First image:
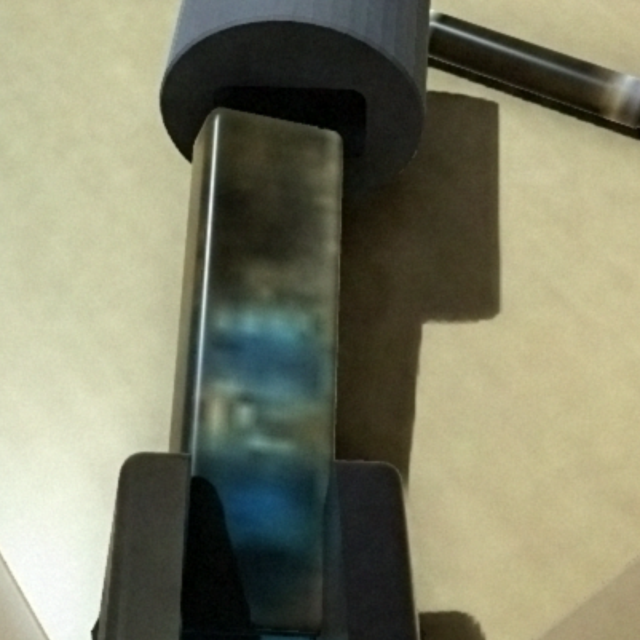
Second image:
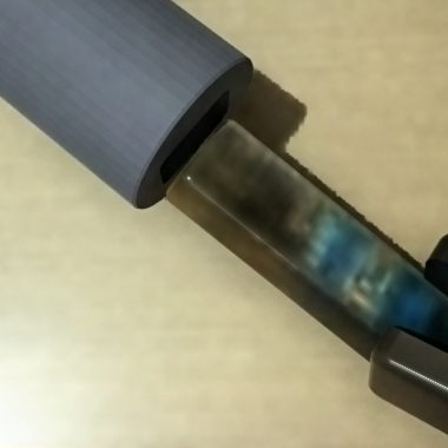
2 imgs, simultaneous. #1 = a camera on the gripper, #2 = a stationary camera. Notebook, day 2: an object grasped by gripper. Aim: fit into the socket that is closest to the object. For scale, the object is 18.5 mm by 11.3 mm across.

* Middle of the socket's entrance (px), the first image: (290, 123)
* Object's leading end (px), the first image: (268, 133)
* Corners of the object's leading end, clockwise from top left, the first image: (211, 99), (347, 127), (318, 164), (192, 139)
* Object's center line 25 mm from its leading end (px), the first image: (258, 309)
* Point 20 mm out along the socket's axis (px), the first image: (274, 241)
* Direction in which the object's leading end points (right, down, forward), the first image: [0.04, -0.94, 0.33]
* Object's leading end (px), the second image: (194, 155)
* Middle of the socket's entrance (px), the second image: (195, 138)
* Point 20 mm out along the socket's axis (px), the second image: (276, 201)
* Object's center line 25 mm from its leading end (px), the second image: (294, 235)
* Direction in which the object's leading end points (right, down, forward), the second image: [-0.78, -0.62, -0.05]
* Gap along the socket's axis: 2.1 mm
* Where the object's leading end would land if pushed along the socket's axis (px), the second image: (185, 148)
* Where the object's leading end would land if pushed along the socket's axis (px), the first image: (270, 122)
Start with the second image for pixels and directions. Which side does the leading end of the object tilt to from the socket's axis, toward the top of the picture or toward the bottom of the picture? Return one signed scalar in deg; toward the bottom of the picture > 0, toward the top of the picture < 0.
-1
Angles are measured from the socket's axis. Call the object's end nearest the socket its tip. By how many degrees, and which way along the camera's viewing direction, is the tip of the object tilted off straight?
14° toward the camera
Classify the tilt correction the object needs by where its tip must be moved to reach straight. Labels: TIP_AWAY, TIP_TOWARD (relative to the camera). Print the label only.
TIP_AWAY
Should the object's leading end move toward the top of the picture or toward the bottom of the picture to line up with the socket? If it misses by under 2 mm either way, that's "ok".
Up
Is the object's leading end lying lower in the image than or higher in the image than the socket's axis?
Lower
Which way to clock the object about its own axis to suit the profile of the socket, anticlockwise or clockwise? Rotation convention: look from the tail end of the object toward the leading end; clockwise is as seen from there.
Anticlockwise
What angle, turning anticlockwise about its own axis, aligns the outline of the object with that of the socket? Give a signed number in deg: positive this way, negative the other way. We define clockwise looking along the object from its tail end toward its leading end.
23
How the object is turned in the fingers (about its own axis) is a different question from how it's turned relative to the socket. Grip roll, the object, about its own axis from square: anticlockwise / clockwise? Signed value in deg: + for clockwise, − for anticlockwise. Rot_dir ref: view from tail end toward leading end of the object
12
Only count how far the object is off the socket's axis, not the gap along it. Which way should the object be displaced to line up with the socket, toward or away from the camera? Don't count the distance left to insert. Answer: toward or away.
away
